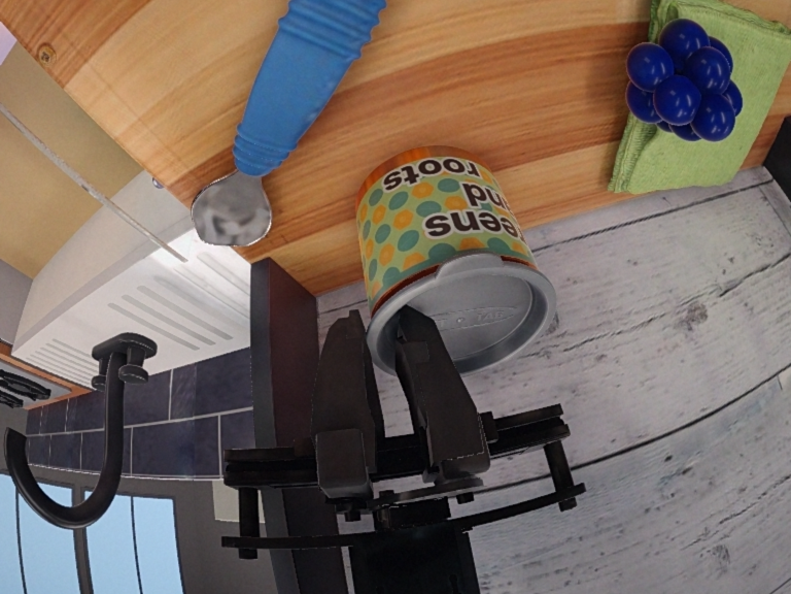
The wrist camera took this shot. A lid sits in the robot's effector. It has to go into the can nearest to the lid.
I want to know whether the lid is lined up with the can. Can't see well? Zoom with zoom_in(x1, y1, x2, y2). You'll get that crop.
zoom_in(310, 150, 630, 470)
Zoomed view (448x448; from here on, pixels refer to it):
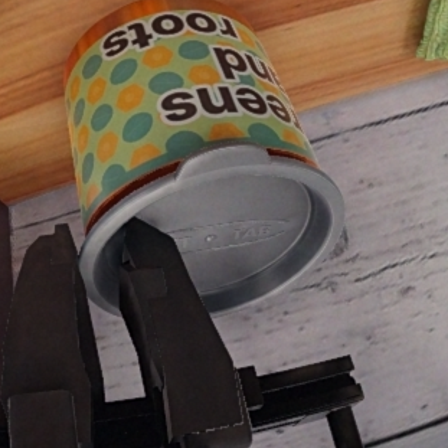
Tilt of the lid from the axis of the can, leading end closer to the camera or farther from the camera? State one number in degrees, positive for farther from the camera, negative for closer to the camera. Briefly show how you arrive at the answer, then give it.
If it were straight, the lid would be seen about 66° from end-on
It's seen about 57° from end-on
Its back end leans 66 - 57 = 9° closer to the camera, so its leading end points farther from the camera
Answer: 9
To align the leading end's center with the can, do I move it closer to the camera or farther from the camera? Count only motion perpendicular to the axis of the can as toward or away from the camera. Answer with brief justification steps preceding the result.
Leading end at [210, 237], can at [208, 222]
Gap along the axis ≈ 5.7 mm
Pushed straight in, it lands at [204, 216]
Its miss has a component of 6.5 px closer to the camera
Scale that way ≈ 1.72 px/mm
Offset = 6.5 / 1.72 = 3.8 mm
Answer: Farther
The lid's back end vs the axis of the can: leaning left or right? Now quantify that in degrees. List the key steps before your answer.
Leading end at [210, 237]
10 mm back along its center line: [220, 271]
If it were straight, that would be at [219, 274]
The difference has a component of 1.6 px right
At about 4.27 px/mm, that's 1.6 / 4.27 = 0.4 mm
Its back end leans asin(0.4 / 10) = 2° that way, so its leading end points left
Answer: Right, 2 deg
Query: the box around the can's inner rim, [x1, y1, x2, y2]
[89, 151, 321, 271]
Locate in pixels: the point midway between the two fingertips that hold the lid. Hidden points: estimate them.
[98, 254]
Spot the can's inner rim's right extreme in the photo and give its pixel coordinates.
[321, 191]
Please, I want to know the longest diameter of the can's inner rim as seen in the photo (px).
238 px
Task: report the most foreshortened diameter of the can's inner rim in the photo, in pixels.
104 px
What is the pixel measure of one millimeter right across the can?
3.9
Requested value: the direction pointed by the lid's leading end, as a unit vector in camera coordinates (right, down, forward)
[-0.14, -0.76, 0.63]
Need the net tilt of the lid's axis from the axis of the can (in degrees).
10 deg
